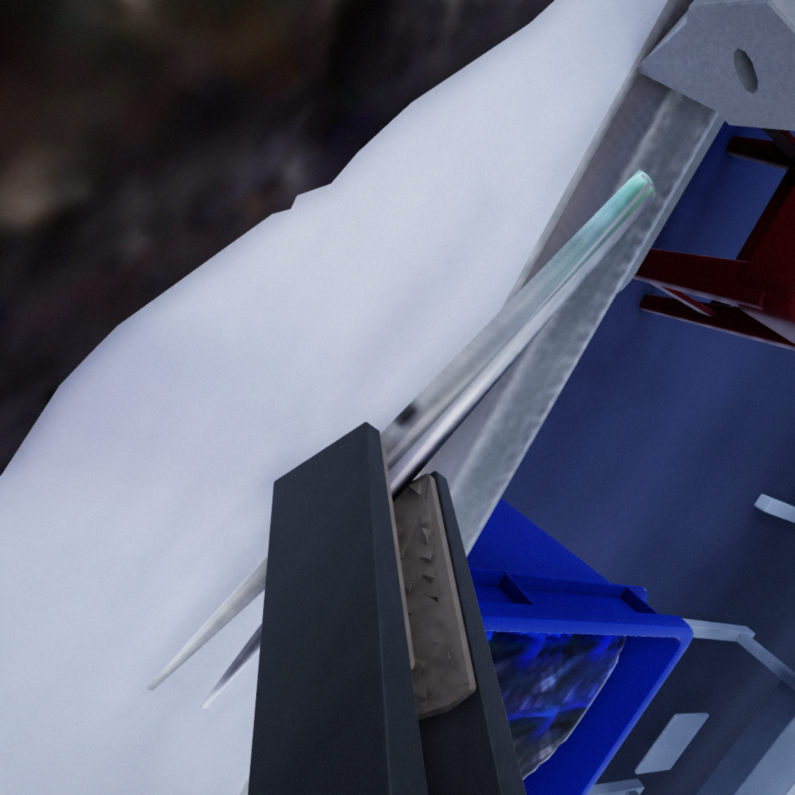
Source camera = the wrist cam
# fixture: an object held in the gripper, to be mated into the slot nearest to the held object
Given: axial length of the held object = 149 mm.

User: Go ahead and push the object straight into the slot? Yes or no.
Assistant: No. Tilt the object's back end 4° toward the viewer, pivoting on its leading end. Shift the object 4.8 mm away from the viewer. Then guide it straight in.

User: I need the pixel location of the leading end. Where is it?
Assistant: [649, 180]

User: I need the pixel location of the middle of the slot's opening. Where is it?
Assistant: [745, 71]

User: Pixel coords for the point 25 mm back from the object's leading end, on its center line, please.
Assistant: [561, 277]

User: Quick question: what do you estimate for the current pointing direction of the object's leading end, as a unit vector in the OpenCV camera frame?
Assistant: [0.66, -0.74, -0.11]

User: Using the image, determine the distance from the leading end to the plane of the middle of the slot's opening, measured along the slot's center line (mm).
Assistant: 31.0

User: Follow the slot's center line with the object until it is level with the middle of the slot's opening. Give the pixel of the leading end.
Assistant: [757, 58]

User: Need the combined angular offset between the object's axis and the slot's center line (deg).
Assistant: 5
